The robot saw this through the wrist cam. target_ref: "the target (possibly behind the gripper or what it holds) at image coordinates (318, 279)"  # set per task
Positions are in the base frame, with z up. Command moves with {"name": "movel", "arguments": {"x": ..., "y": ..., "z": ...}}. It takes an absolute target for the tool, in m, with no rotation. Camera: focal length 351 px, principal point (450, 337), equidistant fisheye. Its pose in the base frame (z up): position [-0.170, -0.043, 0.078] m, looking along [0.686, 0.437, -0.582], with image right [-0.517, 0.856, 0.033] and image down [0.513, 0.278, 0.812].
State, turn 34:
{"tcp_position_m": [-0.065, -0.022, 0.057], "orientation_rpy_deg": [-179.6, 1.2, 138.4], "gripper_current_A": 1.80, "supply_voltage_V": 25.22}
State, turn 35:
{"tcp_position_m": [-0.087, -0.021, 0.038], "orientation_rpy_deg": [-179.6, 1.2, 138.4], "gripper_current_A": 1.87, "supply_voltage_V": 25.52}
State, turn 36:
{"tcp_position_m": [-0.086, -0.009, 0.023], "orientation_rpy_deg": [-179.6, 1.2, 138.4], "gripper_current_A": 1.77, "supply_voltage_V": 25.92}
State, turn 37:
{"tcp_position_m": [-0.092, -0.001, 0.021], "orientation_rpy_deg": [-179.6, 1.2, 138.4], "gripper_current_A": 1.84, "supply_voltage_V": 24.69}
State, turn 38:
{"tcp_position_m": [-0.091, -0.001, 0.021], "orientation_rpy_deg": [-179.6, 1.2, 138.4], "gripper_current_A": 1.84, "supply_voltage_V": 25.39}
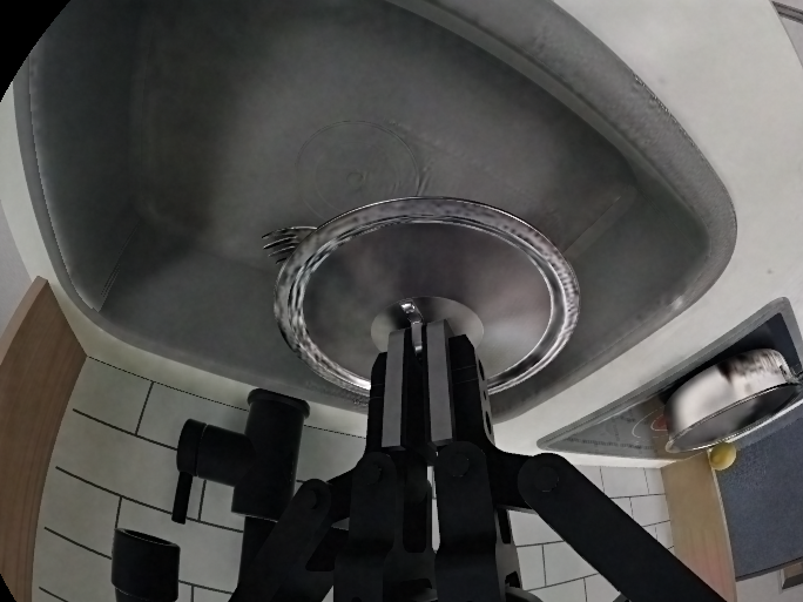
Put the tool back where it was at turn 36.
{"name": "movel", "arguments": {"x": -0.086, "y": -0.009, "z": 0.023}}

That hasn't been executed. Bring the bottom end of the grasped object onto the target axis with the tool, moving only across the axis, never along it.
{"name": "movel", "arguments": {"x": -0.092, "y": -0.038, "z": 0.021}}

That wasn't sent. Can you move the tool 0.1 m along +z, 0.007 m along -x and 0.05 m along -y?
{"name": "movel", "arguments": {"x": -0.098, "y": -0.051, "z": 0.121}}
